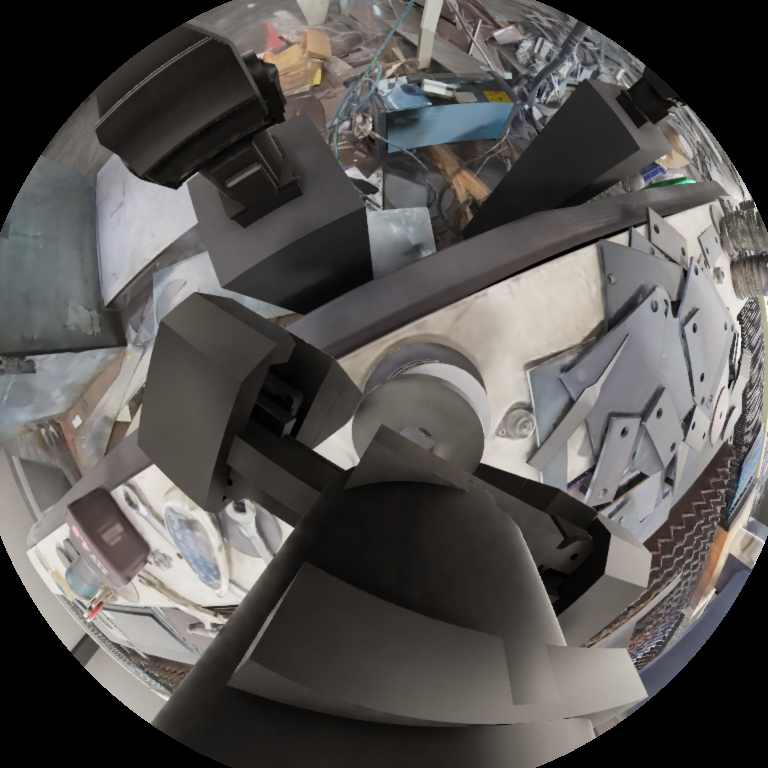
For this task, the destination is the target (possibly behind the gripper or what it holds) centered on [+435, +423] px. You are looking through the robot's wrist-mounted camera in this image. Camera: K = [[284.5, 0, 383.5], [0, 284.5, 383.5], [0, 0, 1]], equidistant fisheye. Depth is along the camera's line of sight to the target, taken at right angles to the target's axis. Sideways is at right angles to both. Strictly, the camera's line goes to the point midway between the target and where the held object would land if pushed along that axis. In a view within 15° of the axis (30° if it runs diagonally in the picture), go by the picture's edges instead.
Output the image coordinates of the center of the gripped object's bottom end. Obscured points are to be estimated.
(418, 436)
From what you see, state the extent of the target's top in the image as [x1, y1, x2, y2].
[375, 363, 491, 476]
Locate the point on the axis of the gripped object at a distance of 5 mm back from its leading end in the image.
(416, 440)
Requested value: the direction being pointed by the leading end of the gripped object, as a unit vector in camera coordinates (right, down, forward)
[0.27, -0.33, 0.90]
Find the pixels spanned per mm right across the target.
1.6
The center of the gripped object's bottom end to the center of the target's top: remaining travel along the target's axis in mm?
15.8 mm
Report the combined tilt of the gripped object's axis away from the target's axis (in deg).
20°
